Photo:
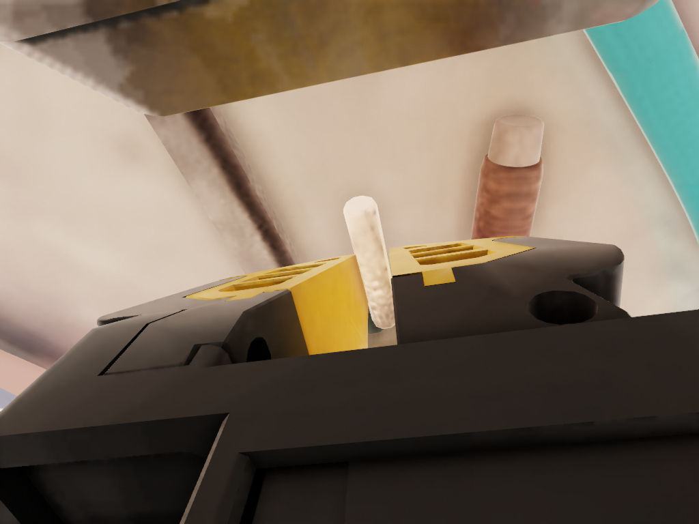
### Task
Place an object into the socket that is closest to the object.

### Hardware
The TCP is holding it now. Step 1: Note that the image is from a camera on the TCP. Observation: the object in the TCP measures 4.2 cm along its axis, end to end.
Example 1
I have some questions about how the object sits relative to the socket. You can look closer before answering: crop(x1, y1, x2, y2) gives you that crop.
crop(300, 210, 440, 350)
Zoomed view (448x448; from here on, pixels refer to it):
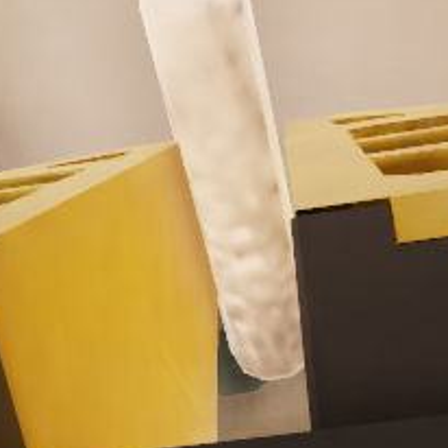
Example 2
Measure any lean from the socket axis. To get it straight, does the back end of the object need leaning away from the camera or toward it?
Away from the camera
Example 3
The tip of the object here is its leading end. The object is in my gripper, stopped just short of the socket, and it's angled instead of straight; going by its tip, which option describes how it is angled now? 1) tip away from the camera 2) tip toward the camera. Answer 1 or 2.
1
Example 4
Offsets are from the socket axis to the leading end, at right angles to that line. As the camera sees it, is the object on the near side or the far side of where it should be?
the near side
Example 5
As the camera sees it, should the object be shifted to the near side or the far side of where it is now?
the far side
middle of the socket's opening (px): (236, 359)
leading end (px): (275, 353)
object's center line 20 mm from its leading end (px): (239, 198)
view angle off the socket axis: 47.6°
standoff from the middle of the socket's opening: 2.5 mm
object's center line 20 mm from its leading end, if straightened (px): (236, 180)
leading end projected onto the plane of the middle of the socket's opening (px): (280, 373)
